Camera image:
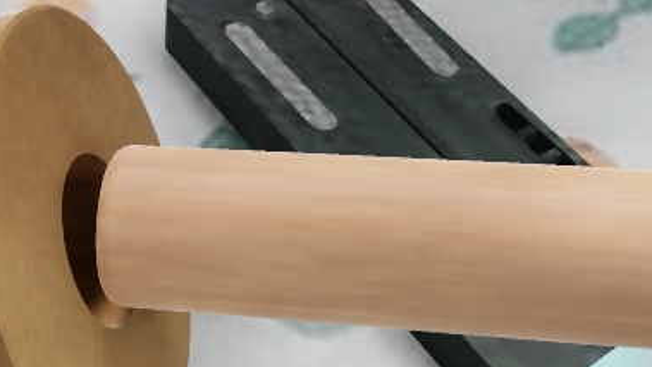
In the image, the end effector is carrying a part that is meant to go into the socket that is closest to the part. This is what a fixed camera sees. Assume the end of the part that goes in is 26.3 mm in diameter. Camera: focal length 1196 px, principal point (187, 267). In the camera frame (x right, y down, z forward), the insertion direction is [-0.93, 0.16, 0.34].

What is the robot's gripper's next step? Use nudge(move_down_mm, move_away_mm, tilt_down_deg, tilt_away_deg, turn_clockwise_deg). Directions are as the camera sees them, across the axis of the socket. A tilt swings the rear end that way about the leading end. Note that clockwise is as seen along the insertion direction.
nudge(2.2, 2.5, -14, -10, 0)
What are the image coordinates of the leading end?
(111, 225)
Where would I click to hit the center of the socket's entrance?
(103, 240)
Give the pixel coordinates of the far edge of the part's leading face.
(128, 219)
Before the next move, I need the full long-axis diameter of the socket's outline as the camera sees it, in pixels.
177 px
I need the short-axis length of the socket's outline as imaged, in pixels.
71 px
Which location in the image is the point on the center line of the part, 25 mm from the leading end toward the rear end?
(265, 234)
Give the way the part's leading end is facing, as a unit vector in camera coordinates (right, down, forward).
[-0.98, -0.07, 0.16]
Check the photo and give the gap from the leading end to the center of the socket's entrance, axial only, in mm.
3.1 mm
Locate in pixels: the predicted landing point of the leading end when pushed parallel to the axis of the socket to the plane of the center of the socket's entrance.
(94, 228)
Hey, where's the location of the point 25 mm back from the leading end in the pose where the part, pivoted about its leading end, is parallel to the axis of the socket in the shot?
(258, 197)
